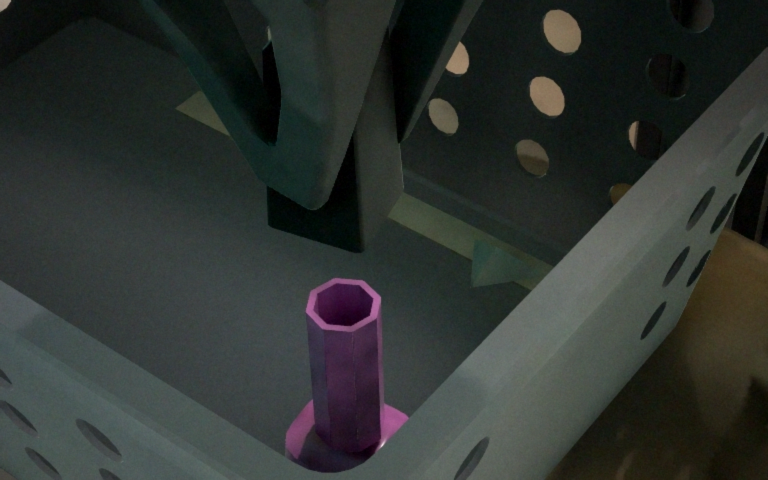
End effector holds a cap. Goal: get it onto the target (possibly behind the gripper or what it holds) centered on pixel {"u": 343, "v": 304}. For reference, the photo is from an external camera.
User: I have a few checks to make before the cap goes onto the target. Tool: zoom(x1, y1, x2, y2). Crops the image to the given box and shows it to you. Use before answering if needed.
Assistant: zoom(210, 150, 490, 430)
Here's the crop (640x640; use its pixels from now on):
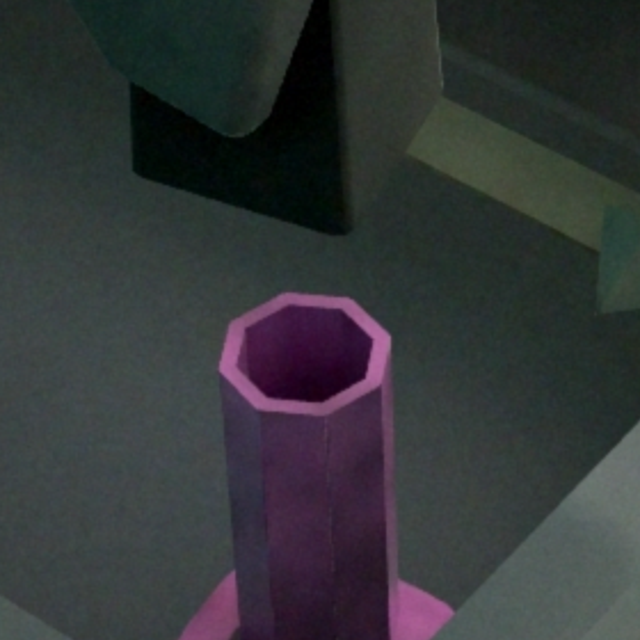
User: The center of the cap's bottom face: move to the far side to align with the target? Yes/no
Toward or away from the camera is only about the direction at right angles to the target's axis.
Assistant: Yes
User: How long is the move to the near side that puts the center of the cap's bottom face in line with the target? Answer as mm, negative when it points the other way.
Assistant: -2
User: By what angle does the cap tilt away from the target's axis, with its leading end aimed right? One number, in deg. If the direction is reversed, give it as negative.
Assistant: 0
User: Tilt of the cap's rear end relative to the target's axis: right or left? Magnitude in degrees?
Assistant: 0°
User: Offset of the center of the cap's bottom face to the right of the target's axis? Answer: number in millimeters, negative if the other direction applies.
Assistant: 0
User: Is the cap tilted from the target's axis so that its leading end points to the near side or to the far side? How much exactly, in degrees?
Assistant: Far side, 1°
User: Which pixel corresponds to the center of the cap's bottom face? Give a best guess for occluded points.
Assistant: (288, 127)
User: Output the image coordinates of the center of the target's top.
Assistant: (304, 352)
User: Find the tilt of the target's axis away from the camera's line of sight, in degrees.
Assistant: 44°
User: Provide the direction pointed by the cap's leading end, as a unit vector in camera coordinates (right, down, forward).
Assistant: [0.02, 0.71, 0.70]
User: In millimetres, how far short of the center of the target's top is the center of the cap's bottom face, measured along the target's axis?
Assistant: 28 mm
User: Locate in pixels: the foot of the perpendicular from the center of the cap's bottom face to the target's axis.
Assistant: (291, 113)
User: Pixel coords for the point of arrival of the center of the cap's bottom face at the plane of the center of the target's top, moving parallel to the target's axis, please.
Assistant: (302, 366)
